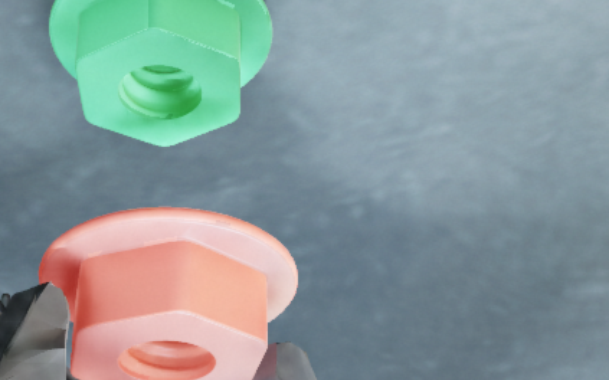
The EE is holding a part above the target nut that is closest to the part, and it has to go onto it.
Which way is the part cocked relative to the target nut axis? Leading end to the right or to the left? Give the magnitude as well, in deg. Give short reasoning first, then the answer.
Leading end at (169, 275)
10 mm back along its center line: (167, 342)
If it were straight, that would be at (168, 342)
The difference has a component of 0.6 px to the left
At about 7.79 px/mm, that's 0.6 / 7.79 = 0.1 mm
Its rear end leans asin(0.1 / 10) = 1° that way, so its leading end points to the right
Answer: 1° right

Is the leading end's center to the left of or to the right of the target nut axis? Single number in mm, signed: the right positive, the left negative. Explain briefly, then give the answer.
Leading end at (169, 275), target nut at (159, 93)
Gap along the axis ≈ 29.4 mm
Pushed straight on, it lands at (172, 106)
Its miss has a component of 14.1 px to the right
Scale that way ≈ 6.7 px/mm
Offset = 14.1 / 6.7 = 2.1 mm
Answer: +2.1
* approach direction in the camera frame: [-0.02, -0.82, 0.57]
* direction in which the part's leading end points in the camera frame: [-0.02, -0.82, 0.57]
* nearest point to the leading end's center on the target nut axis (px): (153, 264)
